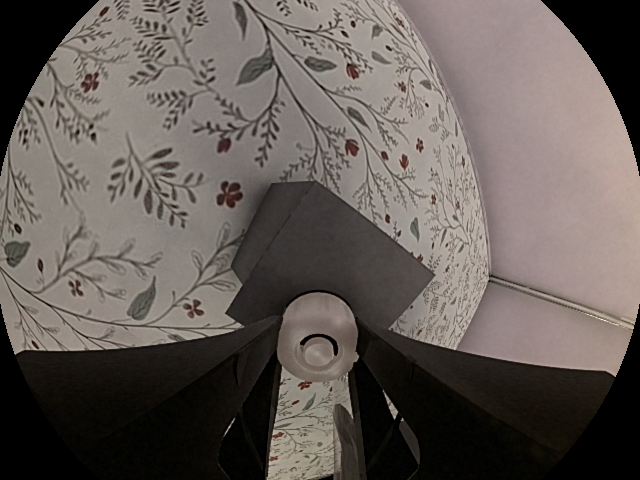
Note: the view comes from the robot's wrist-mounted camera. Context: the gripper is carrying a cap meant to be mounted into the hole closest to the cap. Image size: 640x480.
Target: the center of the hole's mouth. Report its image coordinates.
[318, 321]
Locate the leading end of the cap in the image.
[318, 326]
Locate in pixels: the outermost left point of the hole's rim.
[282, 321]
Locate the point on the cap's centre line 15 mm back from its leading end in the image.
[318, 345]
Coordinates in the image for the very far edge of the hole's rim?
[318, 348]
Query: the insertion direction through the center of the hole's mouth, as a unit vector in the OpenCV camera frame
[-0.02, -0.24, 0.97]
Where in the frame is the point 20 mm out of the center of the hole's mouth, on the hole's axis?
[318, 355]
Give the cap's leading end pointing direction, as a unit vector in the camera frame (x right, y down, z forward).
[-0.01, -0.06, 1.00]
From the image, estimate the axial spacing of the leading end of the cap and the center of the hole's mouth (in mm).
3 mm
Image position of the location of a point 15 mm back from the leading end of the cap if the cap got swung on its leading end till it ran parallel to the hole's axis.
[318, 352]
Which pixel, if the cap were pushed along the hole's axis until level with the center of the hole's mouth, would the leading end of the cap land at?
[318, 321]
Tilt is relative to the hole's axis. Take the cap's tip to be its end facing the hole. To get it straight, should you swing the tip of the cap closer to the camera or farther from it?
closer
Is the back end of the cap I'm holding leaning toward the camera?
Yes.
